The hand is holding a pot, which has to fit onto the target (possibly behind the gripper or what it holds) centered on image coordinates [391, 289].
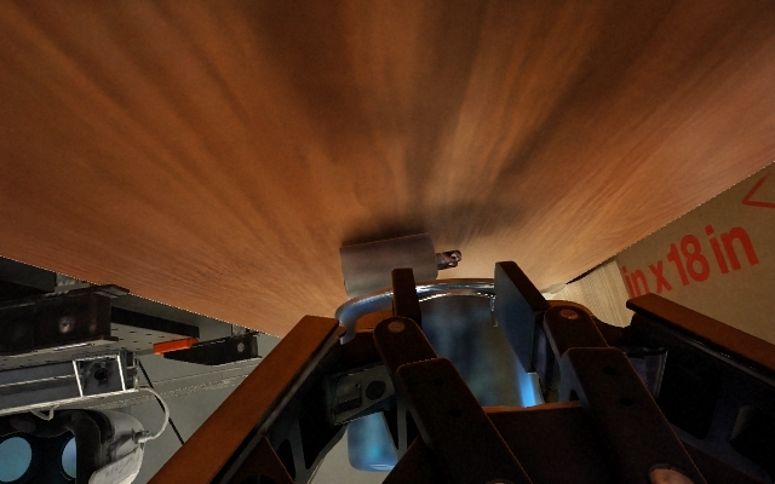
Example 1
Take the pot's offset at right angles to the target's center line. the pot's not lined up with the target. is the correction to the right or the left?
to the left
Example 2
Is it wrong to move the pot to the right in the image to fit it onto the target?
Yes
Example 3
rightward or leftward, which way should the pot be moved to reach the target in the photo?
leftward
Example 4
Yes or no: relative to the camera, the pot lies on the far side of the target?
No
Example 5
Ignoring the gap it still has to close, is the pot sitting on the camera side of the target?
Yes
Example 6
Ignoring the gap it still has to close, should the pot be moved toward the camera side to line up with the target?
No
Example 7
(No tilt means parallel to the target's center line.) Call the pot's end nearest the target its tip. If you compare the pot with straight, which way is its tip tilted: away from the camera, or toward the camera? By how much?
Away from the camera, 6 degrees
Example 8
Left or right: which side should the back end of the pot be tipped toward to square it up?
Right
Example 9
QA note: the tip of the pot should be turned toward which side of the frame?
Left
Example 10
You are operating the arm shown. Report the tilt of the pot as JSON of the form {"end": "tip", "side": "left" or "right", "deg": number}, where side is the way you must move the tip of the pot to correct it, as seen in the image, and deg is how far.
{"end": "tip", "side": "left", "deg": 5}
